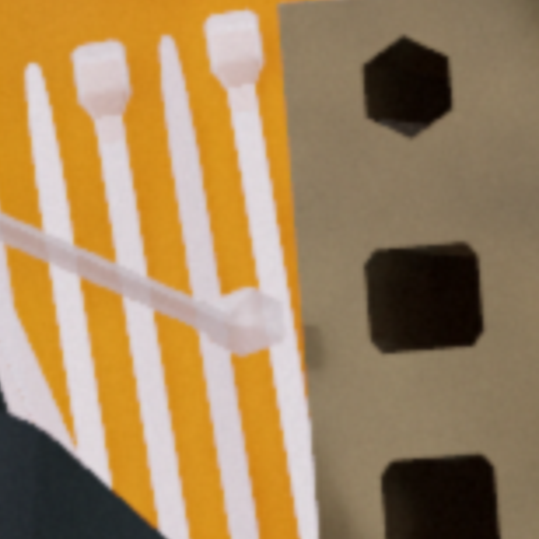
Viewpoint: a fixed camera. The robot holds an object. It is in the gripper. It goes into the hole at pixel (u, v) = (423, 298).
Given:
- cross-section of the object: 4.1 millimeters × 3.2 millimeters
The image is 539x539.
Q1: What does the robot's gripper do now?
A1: Tilt the object's tail end 14 deg down in the image and 20 deg toward the camera, pivoting on its leading end. Roll it 10 deg clockwise, as seen from its tail end. Move the object 2.6 mm up in the image and 9.6 mm toward the camera. Then slide it straight in.

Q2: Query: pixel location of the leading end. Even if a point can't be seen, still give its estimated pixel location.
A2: (264, 329)

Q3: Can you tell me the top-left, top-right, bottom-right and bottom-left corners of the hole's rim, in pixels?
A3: (363, 251), (476, 240), (484, 345), (371, 355)

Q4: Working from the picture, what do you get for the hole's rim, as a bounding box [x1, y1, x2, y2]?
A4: [363, 240, 484, 355]

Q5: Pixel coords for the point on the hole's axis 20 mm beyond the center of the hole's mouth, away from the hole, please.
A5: (336, 293)

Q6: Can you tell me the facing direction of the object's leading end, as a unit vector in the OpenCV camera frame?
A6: [0.62, 0.26, 0.74]

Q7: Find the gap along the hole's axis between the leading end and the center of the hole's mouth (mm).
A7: 4.7 mm

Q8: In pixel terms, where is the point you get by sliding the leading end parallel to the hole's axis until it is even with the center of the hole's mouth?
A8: (285, 330)

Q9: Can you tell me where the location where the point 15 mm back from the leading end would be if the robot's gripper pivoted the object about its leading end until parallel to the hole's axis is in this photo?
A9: (195, 327)
